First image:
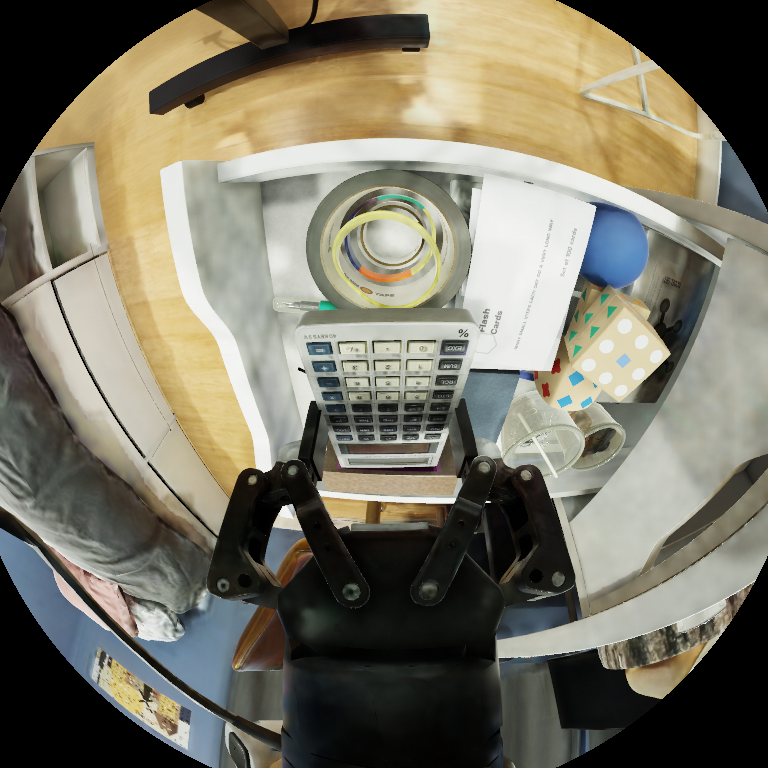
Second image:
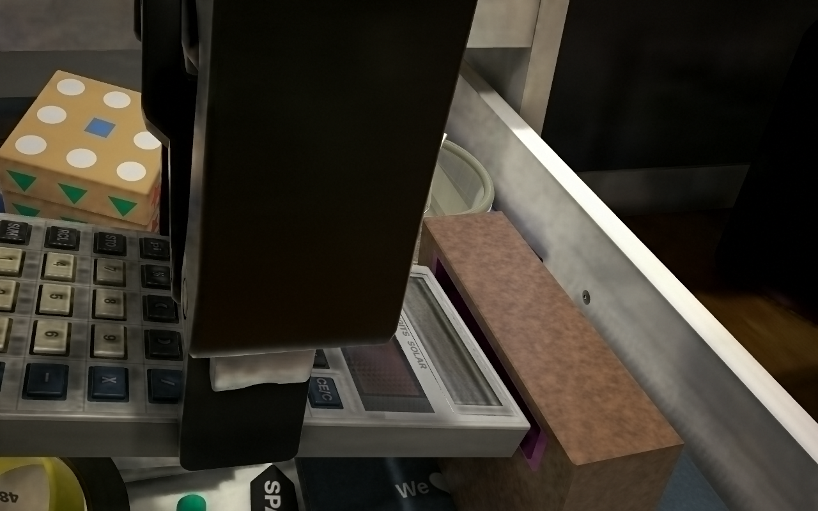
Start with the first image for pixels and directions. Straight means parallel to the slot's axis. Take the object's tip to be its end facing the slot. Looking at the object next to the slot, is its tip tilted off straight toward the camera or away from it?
Its tip is tilted off away from the camera.
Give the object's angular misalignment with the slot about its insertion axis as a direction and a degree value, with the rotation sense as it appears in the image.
anticlockwise 3.0 deg
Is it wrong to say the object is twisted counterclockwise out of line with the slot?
No
